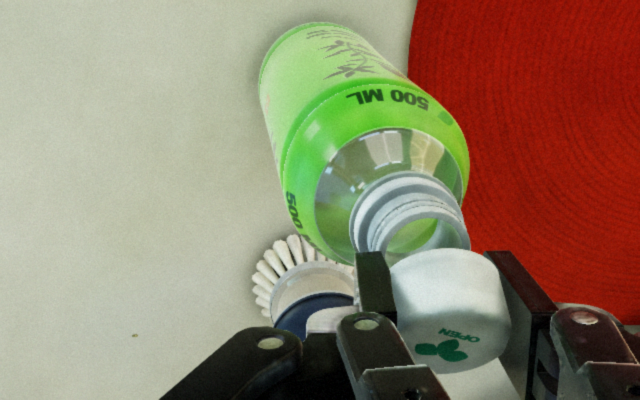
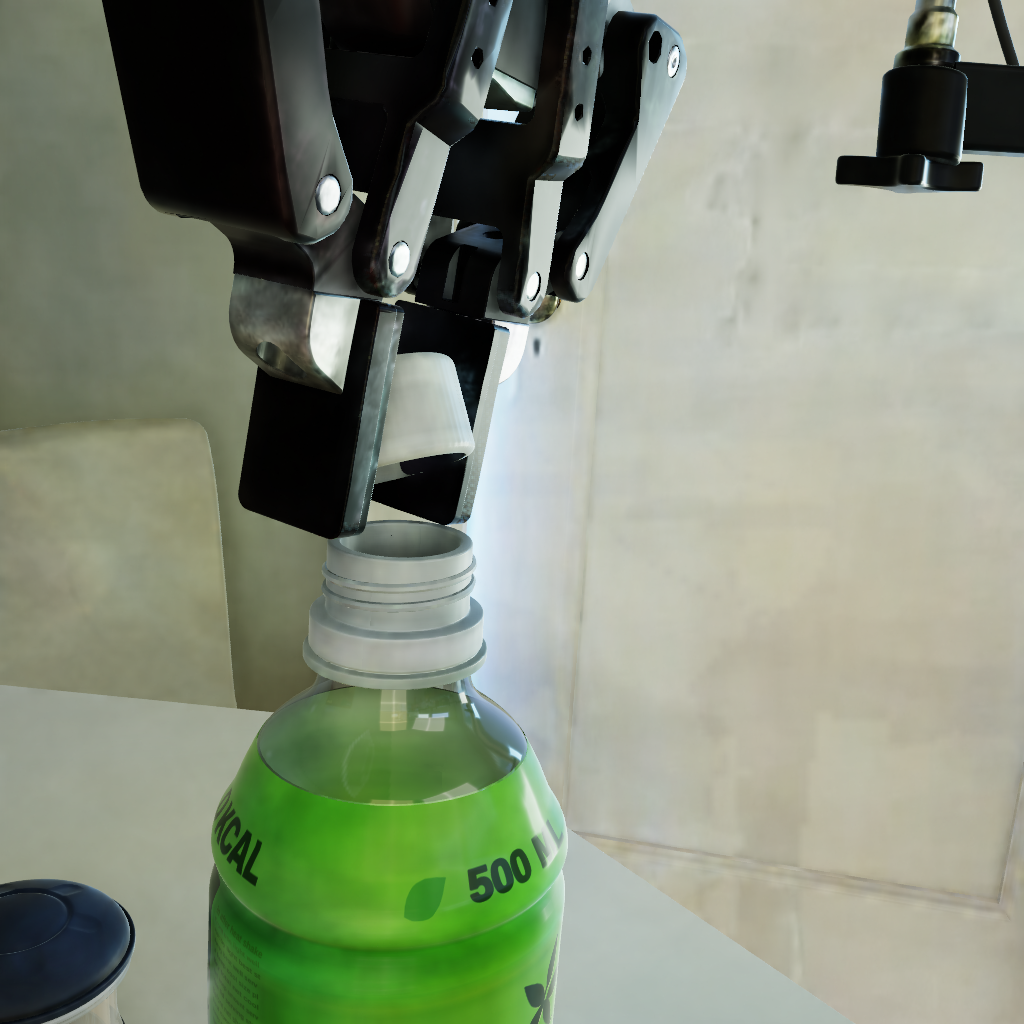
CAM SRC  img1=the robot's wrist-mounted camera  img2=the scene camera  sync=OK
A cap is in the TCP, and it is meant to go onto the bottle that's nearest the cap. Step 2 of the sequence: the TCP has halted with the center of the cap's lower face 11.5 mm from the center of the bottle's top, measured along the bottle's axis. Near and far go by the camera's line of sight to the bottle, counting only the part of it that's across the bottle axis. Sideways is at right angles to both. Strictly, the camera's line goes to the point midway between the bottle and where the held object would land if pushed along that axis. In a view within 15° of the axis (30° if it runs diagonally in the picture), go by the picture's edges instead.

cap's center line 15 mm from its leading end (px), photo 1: [447, 336]
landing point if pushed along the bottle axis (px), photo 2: [390, 536]
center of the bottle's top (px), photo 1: [424, 255]
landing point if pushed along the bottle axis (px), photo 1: [424, 262]

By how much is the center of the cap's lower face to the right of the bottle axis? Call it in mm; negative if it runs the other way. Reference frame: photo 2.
-1.8

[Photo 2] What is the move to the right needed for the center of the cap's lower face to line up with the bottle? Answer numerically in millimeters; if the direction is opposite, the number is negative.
1.8
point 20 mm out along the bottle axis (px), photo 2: [404, 425]

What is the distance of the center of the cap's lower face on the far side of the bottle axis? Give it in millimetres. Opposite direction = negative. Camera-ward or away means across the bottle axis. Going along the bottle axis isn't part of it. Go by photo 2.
1.0

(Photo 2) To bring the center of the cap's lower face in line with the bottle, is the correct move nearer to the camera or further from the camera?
nearer
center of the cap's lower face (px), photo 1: [438, 284]
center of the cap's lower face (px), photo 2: [392, 472]

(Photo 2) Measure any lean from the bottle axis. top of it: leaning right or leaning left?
left

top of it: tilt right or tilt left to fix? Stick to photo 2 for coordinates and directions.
right
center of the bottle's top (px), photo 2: [400, 538]
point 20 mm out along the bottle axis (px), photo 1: [448, 294]

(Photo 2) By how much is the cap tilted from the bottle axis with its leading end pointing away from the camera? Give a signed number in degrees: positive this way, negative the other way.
-19

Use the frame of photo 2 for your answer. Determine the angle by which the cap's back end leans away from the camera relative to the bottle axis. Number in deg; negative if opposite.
19

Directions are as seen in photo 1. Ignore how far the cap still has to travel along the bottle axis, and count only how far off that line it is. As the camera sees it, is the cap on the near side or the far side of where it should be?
the far side
